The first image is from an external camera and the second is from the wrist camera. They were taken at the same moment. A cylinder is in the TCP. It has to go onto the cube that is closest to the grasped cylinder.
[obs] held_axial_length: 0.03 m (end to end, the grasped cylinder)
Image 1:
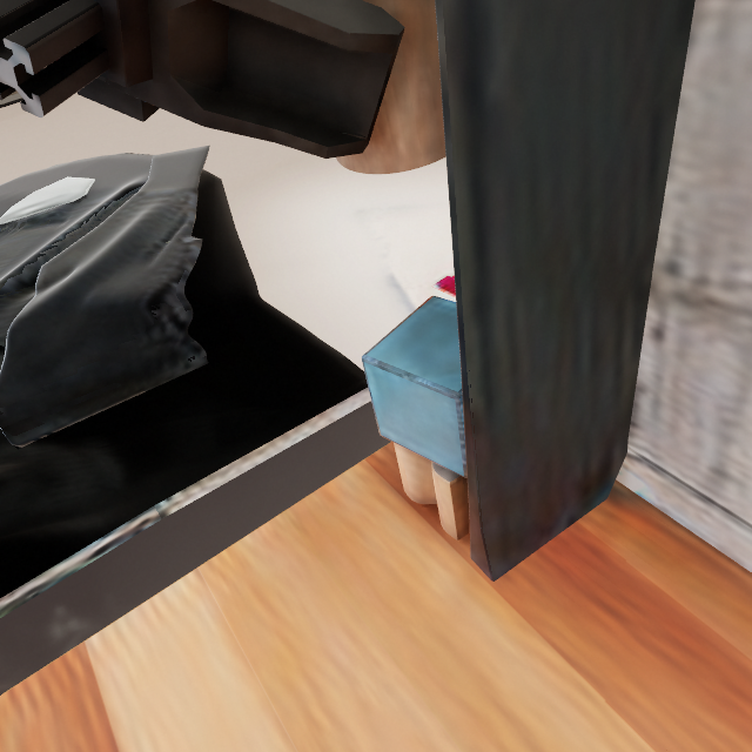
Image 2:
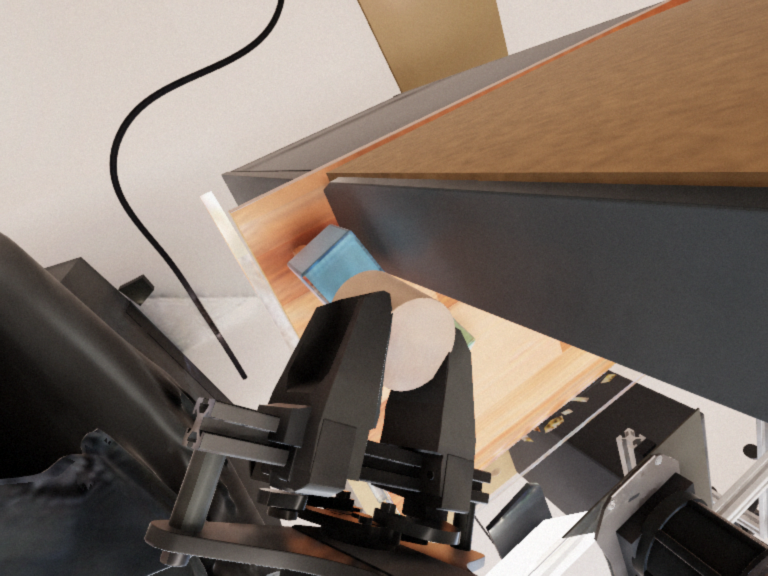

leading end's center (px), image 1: (404, 137)
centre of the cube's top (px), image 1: (444, 339)
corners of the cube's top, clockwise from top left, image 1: (357, 356), (431, 292), (532, 322), (460, 398)
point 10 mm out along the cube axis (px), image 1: (440, 305)
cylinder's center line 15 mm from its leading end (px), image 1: (388, 60)
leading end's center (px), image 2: (367, 310)
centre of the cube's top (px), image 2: (347, 276)
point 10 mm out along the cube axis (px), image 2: (355, 281)
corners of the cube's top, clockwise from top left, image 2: (299, 276), (350, 228), (389, 277), (343, 322)
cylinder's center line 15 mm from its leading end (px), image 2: (389, 327)
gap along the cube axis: 46.1 mm
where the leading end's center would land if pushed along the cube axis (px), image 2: (326, 281)
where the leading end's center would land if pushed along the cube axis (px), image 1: (429, 319)
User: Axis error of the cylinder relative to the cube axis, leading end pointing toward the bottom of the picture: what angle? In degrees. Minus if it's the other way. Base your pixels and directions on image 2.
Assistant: -4
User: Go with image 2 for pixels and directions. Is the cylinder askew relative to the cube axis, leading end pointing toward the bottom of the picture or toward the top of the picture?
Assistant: up
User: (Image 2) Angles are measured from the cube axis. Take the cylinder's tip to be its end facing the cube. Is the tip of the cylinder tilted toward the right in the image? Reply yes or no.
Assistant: no
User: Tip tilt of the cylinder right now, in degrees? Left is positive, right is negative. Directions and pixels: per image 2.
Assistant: +4°
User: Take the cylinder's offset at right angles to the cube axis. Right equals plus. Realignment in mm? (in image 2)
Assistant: 9.4 mm
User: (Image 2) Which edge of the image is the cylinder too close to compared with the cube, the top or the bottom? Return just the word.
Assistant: bottom
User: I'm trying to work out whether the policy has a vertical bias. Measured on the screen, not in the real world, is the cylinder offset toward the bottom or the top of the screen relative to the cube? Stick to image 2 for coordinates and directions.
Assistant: Bottom
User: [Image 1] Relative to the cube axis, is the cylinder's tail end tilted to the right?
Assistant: no
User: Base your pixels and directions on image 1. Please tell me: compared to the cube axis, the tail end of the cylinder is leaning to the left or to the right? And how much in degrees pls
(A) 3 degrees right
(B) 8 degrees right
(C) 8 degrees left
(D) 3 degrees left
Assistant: D
